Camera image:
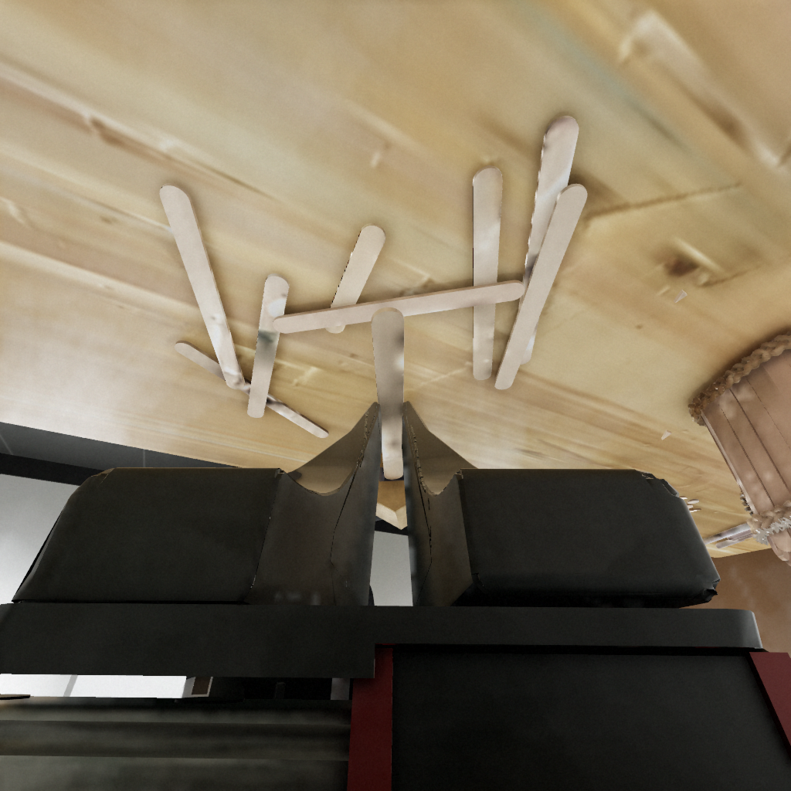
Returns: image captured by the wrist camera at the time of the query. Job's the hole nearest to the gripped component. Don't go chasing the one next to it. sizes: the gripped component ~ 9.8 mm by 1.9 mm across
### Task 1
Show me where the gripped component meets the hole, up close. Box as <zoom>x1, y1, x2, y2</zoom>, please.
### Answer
<zoom>360, 420, 460, 520</zoom>
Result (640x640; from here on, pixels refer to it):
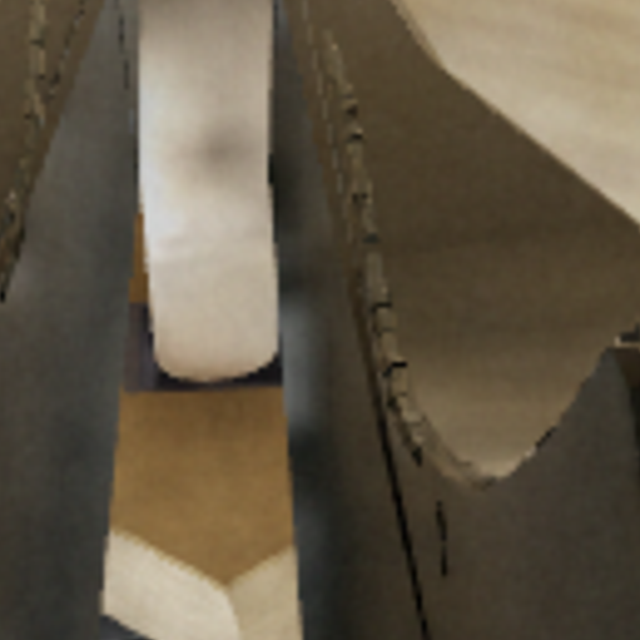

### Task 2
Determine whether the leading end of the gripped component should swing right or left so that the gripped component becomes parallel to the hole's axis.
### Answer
right

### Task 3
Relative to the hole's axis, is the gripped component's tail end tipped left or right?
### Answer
right

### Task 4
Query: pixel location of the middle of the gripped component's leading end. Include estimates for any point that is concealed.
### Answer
[216, 370]

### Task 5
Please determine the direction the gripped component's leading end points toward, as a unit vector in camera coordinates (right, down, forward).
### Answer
[0.01, 0.60, 0.80]

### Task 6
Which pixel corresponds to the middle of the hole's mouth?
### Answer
[225, 343]

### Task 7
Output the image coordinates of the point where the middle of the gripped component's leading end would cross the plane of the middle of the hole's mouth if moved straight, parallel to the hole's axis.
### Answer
[220, 384]

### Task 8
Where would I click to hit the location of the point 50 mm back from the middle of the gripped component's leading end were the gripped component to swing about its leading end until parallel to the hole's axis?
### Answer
[125, 65]

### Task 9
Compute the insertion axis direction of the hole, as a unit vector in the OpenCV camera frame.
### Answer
[0.11, 0.58, 0.81]

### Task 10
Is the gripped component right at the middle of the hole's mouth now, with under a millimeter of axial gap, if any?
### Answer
no

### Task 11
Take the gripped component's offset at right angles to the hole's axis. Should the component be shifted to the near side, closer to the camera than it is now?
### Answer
No

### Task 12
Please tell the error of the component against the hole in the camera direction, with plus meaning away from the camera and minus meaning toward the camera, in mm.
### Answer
-3.4 mm

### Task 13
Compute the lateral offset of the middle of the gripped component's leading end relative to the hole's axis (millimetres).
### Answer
3.7 mm
